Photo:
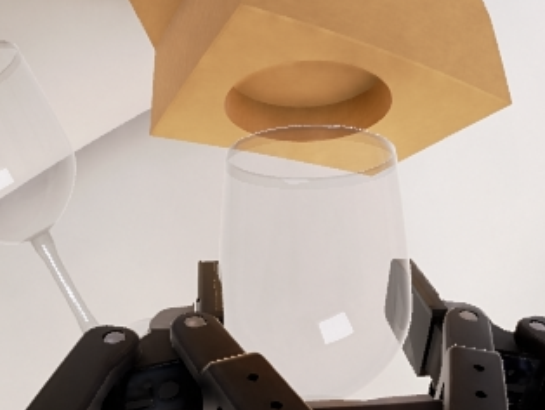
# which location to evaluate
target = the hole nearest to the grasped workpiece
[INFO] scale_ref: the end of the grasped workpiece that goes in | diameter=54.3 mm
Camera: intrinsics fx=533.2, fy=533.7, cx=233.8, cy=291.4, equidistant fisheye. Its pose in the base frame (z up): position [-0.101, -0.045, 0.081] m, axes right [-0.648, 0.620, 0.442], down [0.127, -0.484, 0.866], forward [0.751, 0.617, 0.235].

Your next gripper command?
Tilt the grasped workpiece's rear end 6° nearer to the camera, pivoting on its leading end. Shift the grasped workpiece 5.8 mm further from the camera. Then slide it straight in.
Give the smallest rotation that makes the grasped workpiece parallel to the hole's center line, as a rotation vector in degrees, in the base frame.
[4, -4, -2]
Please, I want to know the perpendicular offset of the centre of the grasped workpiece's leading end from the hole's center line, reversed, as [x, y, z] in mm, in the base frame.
[3.5, 3.8, 2.7]
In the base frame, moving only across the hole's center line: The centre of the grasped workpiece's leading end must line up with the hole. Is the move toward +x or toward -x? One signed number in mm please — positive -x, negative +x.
-3.5
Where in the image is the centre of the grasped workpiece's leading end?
(310, 154)
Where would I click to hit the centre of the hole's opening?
(308, 106)
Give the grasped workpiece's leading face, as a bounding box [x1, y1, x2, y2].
[225, 124, 395, 177]
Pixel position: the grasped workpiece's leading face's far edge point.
(312, 177)
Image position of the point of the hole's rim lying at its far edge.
(310, 141)
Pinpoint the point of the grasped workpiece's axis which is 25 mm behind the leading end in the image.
(313, 235)
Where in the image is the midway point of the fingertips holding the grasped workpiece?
(304, 282)
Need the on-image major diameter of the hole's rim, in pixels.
167 px
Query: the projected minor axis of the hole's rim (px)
81 px
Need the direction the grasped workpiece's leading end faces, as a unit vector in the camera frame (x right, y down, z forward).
[-0.01, -1.00, 0.06]
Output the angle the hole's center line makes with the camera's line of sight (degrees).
61°
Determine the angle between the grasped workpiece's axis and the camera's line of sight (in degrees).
72°
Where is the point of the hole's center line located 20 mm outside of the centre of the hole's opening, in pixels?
(311, 161)
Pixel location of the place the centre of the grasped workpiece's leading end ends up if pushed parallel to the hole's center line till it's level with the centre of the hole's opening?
(306, 98)
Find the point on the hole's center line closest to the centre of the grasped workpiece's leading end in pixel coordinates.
(312, 162)
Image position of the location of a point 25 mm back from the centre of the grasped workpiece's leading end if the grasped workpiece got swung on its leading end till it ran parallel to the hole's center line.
(314, 233)
